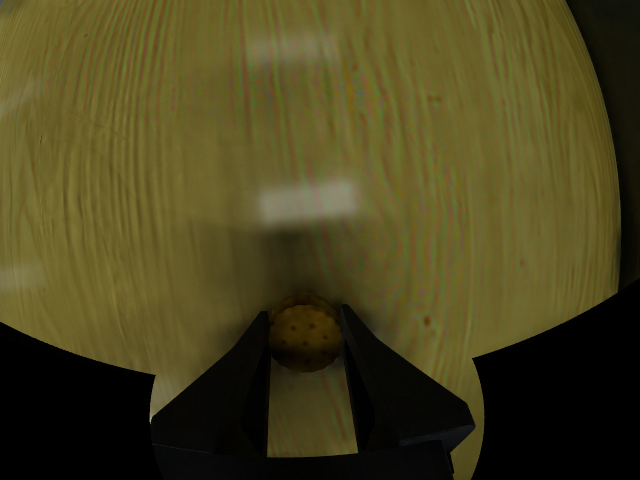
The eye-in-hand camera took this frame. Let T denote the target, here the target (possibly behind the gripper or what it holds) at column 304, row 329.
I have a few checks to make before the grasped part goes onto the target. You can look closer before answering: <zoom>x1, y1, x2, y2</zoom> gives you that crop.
<zoom>220, 250, 380, 410</zoom>
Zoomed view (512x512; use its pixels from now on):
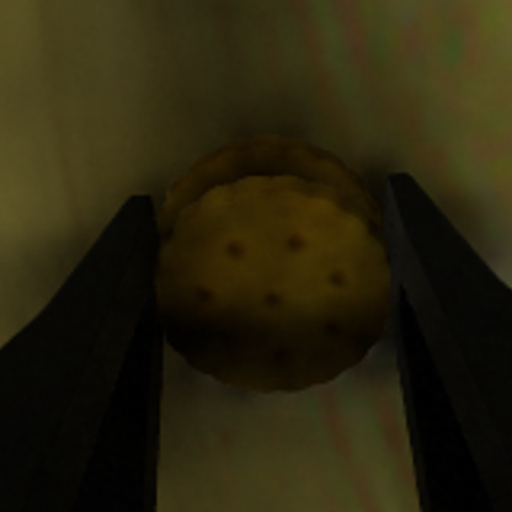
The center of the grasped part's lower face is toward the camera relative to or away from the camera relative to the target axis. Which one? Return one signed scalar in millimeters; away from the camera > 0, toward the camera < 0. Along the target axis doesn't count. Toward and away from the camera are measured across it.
2.6
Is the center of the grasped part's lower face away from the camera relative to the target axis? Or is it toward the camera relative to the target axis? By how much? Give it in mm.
Away, 2.6 mm
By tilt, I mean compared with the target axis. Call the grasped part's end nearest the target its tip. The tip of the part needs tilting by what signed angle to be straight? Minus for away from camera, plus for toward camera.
-6°
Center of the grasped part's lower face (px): x=273, y=279
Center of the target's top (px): x=269, y=253
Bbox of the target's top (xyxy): [154, 145, 384, 352]
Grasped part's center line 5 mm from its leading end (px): x=274, y=296
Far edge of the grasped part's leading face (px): x=277, y=375
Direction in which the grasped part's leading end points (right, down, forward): [-0.08, -0.18, 0.98]
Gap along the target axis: 3.7 mm
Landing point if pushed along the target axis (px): x=273, y=269
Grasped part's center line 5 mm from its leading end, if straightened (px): x=274, y=293
